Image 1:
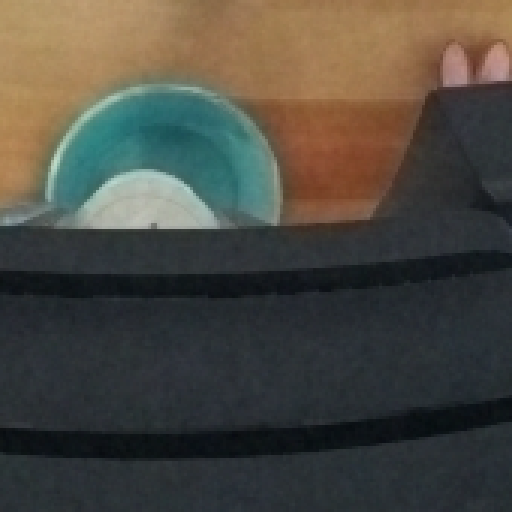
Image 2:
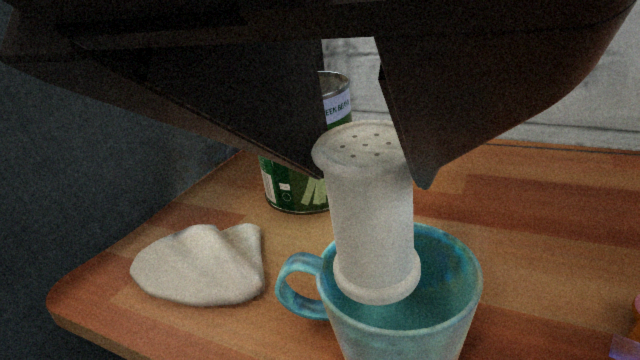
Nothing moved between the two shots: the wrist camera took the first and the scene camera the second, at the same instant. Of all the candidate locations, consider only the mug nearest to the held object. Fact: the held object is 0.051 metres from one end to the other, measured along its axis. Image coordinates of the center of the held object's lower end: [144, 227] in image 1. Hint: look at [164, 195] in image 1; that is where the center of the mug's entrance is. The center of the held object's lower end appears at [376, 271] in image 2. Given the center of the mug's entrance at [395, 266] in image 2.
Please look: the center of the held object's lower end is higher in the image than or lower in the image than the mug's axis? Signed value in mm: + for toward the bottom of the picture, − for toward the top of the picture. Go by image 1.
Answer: 8.0

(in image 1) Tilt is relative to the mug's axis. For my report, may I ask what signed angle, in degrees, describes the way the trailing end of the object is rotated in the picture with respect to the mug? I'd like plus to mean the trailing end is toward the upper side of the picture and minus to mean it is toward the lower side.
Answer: -5°
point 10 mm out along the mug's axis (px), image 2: [395, 245]
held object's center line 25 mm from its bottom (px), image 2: [371, 215]
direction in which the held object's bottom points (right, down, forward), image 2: [0.14, 0.82, 0.55]
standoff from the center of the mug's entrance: 3.8 mm
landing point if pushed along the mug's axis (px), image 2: [377, 279]
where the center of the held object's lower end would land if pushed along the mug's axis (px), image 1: [144, 227]
